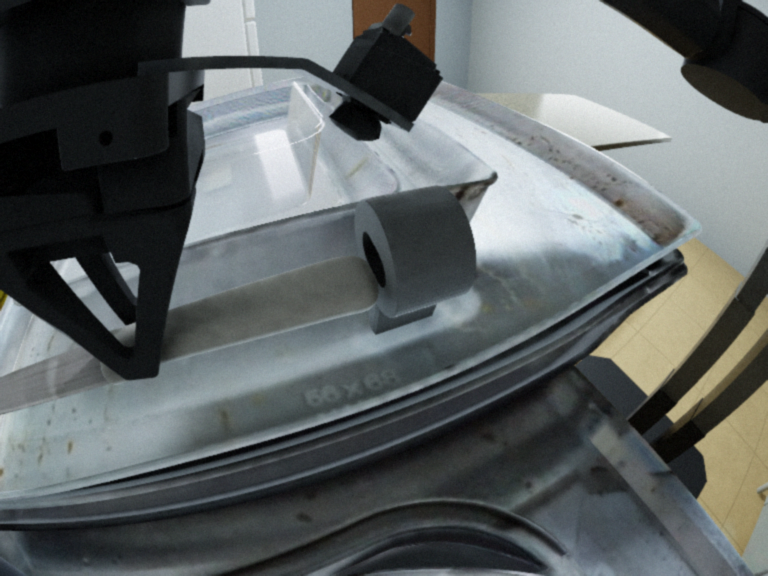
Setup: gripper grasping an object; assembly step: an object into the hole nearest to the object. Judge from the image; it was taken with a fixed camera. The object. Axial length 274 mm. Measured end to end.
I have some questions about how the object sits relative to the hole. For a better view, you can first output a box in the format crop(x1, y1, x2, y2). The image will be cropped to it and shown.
crop(170, 130, 460, 420)
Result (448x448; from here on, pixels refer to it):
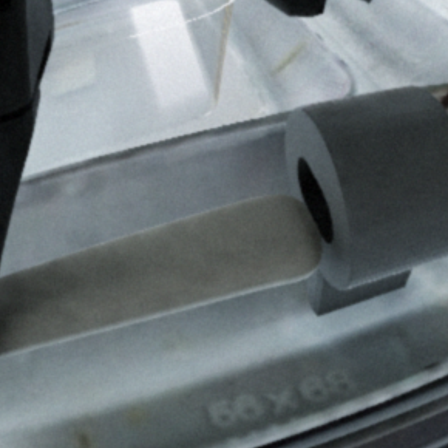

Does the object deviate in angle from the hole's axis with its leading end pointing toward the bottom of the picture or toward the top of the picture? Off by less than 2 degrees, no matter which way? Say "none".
none

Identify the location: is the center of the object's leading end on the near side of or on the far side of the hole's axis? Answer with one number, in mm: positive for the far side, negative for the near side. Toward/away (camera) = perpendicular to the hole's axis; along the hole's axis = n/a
0
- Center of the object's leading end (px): [313, 228]
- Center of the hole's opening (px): [314, 199]
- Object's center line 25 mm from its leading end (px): [222, 255]
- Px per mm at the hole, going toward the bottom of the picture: 3.8
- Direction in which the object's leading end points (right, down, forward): [0.92, -0.28, 0.26]
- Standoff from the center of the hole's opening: 2 mm
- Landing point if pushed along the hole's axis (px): [321, 226]
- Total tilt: 1 degree
